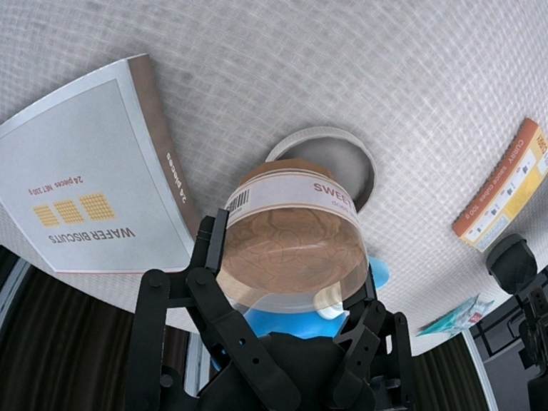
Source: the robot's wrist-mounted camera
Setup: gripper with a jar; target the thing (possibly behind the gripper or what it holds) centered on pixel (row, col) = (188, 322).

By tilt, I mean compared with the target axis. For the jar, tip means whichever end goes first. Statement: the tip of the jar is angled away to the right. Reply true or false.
true
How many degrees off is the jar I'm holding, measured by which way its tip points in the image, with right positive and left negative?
4°
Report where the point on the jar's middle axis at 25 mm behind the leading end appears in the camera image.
(290, 233)
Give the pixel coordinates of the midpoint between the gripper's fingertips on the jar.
(291, 232)
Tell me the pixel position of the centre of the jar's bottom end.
(288, 204)
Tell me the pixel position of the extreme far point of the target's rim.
(328, 227)
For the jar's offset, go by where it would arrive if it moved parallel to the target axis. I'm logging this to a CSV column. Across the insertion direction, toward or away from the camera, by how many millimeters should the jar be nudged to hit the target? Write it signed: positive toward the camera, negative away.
2.4
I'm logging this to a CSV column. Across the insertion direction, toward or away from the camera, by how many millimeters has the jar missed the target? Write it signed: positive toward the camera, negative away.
-2.4
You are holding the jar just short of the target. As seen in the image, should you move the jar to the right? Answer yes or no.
Yes
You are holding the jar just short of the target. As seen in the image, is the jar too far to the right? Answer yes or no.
No
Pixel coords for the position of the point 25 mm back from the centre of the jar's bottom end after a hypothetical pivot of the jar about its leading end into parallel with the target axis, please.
(292, 230)
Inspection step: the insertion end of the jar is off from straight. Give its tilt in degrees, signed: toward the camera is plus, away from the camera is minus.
4°
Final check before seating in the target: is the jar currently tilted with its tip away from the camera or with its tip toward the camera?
It is tilted with its tip 4° toward the camera.
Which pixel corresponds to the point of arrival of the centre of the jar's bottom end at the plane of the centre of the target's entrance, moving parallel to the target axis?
(288, 199)
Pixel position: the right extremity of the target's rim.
(374, 176)
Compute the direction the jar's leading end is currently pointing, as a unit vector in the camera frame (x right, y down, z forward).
[0.01, -0.69, 0.72]
